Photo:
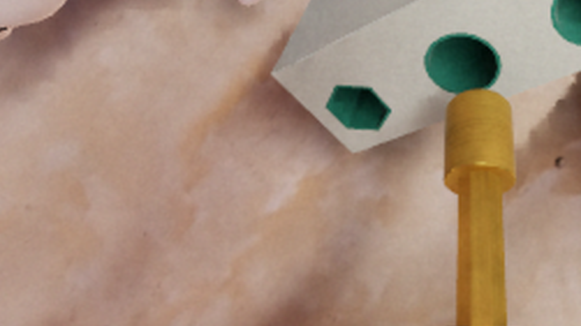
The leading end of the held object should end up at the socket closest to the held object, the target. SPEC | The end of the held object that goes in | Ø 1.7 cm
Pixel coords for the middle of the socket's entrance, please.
(462, 65)
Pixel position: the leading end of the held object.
(478, 106)
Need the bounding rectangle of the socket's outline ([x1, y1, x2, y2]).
[427, 36, 497, 91]
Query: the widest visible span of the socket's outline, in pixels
70 px
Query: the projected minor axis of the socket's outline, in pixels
55 px
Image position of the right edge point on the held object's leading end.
(510, 107)
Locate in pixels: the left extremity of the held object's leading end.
(446, 104)
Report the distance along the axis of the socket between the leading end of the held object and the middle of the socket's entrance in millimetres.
14.3 mm
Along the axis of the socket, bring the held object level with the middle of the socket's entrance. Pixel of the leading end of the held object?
(482, 70)
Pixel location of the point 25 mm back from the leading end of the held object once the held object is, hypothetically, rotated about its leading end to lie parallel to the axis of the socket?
(469, 182)
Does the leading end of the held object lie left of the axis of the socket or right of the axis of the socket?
Right
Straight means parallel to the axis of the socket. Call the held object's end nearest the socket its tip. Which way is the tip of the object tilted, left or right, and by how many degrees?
Left, 6 degrees
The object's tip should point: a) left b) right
b
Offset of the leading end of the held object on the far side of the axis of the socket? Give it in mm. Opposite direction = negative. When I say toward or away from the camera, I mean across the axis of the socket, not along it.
0.8
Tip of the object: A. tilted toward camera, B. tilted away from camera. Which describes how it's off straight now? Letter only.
A
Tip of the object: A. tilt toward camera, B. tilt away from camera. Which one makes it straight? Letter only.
B
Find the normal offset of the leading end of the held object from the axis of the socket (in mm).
5.7 mm
